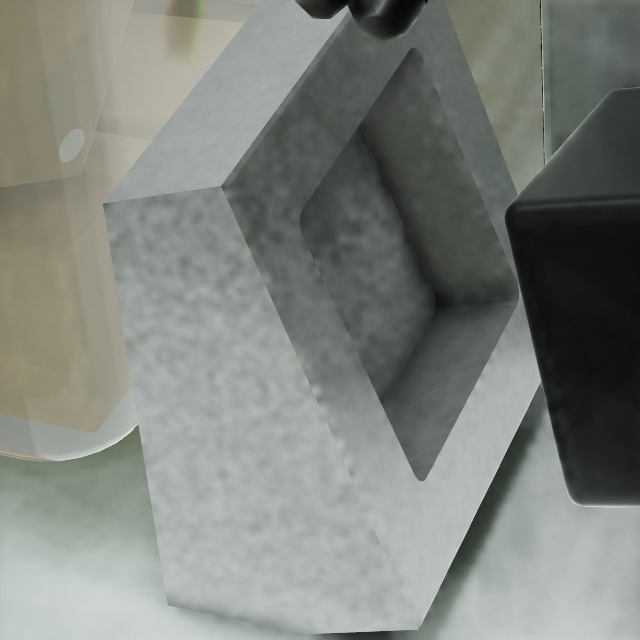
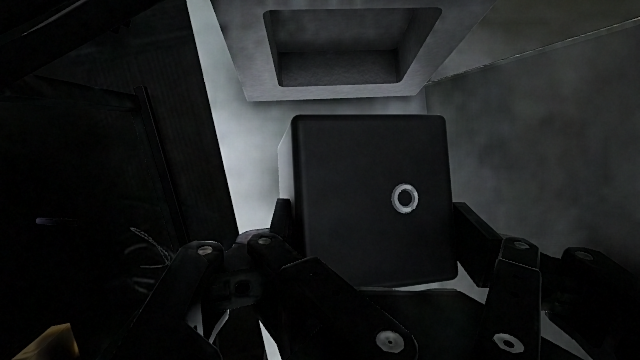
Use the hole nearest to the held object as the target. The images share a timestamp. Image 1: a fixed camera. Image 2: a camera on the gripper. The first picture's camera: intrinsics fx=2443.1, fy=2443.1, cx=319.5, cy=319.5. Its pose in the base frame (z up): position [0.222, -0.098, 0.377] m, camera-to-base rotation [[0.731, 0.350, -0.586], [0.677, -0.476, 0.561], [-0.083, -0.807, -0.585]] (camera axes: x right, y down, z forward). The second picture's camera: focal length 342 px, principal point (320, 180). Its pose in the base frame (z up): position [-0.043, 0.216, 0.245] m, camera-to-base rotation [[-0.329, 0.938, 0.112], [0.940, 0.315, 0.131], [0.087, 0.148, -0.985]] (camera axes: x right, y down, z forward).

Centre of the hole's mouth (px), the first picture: (418, 260)
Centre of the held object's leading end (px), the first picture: (585, 293)
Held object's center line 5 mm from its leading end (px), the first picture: (607, 292)
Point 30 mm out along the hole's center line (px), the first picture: (539, 245)
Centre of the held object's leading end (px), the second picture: (350, 130)
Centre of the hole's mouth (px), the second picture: (346, 54)
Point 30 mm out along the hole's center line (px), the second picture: (351, 111)
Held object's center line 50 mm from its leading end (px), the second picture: (357, 223)
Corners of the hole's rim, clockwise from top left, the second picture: (262, 10), (452, 6), (399, 83), (274, 87)
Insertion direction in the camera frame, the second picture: [-0.07, -0.99, 0.15]
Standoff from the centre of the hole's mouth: 36 mm
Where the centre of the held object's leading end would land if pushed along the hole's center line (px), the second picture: (345, 68)
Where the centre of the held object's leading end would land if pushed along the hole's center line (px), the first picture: (442, 309)

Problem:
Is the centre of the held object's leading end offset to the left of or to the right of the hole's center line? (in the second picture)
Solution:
Left

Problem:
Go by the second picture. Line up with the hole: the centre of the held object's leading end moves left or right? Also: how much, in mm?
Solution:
Right, 1 mm

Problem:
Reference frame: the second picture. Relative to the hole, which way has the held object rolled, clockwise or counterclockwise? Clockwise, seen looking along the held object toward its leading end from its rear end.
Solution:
Clockwise

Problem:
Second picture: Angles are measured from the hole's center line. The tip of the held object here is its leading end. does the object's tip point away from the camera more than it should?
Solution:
no

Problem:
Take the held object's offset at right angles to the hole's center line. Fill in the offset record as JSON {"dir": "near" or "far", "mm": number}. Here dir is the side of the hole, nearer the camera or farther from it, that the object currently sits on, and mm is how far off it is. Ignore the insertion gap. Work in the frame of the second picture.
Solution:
{"dir": "far", "mm": 15}

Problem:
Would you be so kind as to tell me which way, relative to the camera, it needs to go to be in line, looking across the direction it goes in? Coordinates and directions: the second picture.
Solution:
Toward the camera
